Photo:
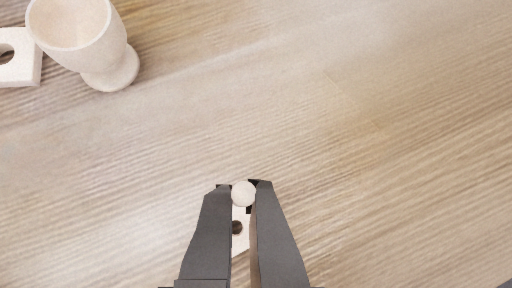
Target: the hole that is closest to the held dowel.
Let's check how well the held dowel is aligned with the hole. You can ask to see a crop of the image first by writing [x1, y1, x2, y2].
[190, 130, 320, 260]
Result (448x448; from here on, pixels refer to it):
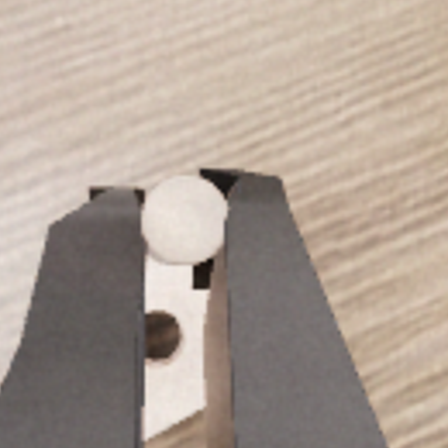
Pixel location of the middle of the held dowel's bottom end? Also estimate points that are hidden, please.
(169, 234)
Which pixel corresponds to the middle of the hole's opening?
(157, 338)
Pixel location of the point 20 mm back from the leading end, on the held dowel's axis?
(173, 228)
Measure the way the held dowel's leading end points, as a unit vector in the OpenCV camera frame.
[-0.08, 0.23, 0.97]
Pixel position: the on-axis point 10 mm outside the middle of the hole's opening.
(157, 340)
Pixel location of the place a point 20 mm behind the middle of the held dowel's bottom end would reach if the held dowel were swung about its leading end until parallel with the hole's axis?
(172, 225)
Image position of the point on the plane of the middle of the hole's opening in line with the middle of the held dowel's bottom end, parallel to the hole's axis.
(165, 246)
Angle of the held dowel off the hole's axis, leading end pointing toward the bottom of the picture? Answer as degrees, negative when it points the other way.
-1
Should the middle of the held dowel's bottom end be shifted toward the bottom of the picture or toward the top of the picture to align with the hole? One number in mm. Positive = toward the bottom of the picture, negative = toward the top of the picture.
16
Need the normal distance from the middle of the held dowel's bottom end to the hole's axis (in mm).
16
